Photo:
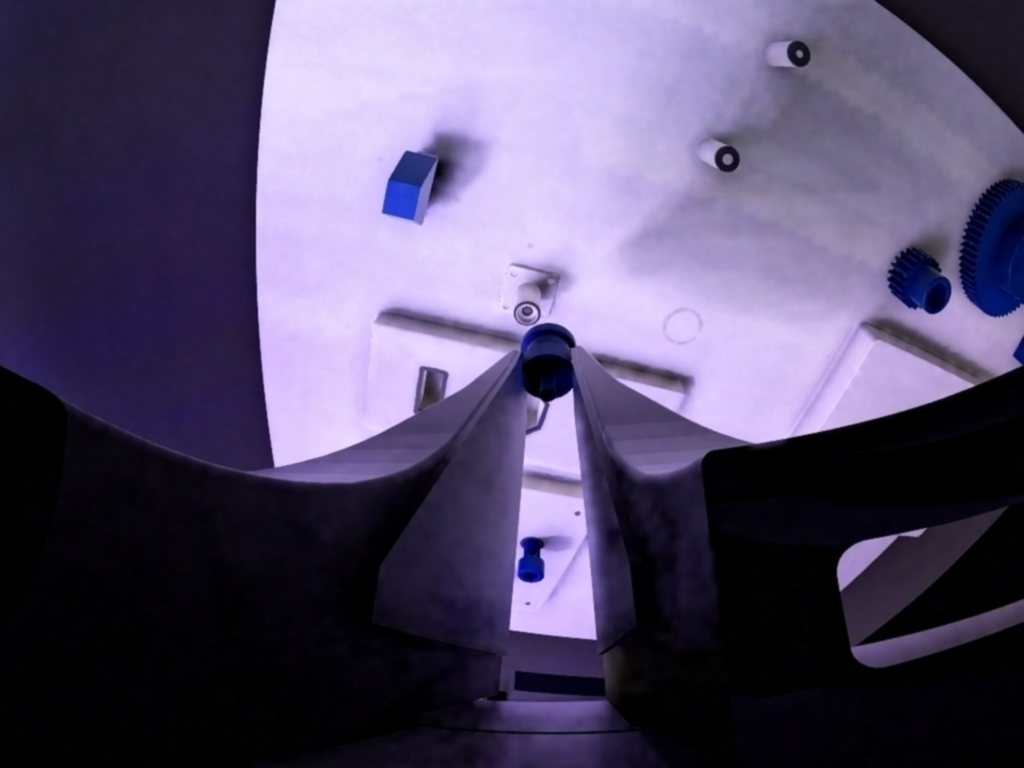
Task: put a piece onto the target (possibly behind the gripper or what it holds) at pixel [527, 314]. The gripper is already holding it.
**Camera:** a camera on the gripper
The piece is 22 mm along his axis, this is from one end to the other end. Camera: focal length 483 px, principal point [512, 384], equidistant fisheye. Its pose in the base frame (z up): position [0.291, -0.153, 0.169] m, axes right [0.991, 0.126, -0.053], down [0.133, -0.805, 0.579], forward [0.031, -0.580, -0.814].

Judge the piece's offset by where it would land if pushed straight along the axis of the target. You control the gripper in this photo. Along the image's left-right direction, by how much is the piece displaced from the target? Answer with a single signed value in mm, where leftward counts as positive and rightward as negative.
-6.3 mm
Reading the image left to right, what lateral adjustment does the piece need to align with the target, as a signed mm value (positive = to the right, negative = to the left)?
-6.3 mm
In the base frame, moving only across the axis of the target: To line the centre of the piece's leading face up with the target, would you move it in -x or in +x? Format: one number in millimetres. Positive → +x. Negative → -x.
-5.9
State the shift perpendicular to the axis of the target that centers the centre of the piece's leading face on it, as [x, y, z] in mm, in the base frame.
[-5.9, -3.3, 0.0]
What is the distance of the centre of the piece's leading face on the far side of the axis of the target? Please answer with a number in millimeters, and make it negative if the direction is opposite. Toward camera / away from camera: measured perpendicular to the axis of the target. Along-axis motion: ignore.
-2.5
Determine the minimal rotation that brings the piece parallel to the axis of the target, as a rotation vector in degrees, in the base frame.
[-1, 0, 0]
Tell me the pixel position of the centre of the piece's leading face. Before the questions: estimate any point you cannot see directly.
[548, 346]
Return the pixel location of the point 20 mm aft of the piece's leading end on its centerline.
[549, 392]
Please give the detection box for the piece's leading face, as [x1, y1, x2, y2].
[520, 322, 576, 368]
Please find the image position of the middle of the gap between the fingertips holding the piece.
[545, 360]
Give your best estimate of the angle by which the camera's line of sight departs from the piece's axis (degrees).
32°
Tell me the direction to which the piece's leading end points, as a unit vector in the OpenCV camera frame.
[0.06, -0.59, 0.80]
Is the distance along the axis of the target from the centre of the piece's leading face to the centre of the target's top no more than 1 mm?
No
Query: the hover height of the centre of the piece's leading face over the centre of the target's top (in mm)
23.1 mm
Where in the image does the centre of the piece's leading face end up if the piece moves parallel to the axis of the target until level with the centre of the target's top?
[547, 307]
